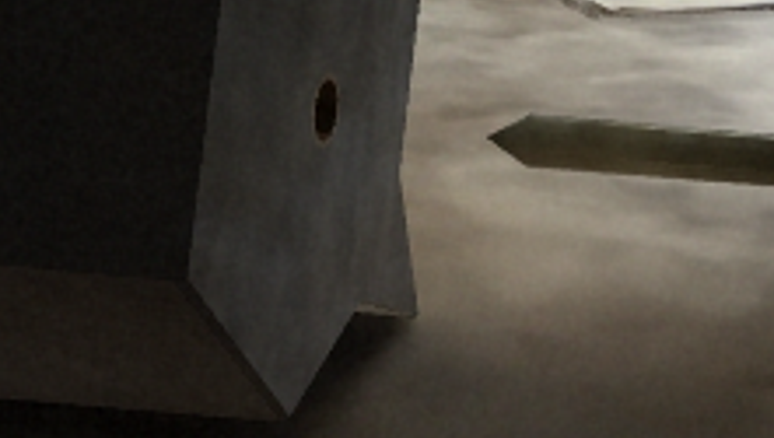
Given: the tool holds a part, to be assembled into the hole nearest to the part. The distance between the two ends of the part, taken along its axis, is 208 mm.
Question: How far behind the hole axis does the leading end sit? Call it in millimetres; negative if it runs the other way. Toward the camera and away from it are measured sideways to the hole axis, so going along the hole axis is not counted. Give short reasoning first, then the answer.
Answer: Leading end at (486, 137), hole at (326, 110)
Gap along the axis ≈ 12.6 mm
Pushed straight in, it lands at (306, 117)
Its miss has a component of 19.4 px toward the viewer
Scale that way ≈ 4.99 px/mm
Offset = 19.4 / 4.99 = 3.9 mm
Answer: -3.9

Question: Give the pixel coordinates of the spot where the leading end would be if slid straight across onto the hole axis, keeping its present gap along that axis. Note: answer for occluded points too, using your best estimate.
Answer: (499, 129)

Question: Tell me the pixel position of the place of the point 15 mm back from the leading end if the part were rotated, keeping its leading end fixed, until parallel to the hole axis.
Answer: (693, 159)
